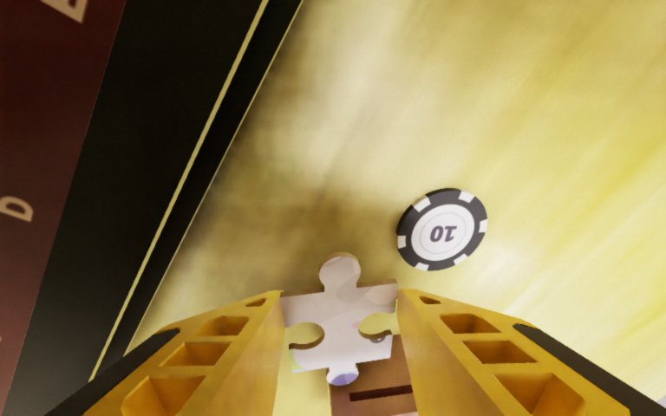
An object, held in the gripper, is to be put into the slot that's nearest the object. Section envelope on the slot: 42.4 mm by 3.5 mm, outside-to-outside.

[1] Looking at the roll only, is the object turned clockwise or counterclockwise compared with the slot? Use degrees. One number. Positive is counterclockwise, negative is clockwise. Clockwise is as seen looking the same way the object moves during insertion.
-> 1

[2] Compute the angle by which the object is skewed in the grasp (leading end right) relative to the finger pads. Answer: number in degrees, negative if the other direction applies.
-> 1

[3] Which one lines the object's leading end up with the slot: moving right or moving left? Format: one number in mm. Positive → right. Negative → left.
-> 24.1

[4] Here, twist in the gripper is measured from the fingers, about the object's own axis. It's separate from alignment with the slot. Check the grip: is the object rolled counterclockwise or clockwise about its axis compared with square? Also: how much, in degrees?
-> Counterclockwise, 7 degrees

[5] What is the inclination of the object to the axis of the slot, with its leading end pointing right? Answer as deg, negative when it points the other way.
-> 0

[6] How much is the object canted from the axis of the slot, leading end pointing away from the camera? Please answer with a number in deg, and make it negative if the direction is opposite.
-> 1

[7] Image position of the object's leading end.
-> (342,382)

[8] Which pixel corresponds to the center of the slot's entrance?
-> (396,390)

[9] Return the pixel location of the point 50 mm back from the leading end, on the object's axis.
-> (340,300)

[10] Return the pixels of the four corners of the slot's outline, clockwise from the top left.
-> (348,393), (440,380), (444,388), (350,401)

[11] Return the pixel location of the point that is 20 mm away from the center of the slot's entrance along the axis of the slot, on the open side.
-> (400,361)

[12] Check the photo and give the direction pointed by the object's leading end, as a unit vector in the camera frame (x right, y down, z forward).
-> [0.03, 0.89, 0.45]

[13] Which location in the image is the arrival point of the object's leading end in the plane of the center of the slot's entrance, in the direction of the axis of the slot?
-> (342,386)

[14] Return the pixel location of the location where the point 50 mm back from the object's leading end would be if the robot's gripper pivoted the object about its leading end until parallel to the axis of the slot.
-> (340,298)

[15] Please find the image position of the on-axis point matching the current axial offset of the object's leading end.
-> (397,386)
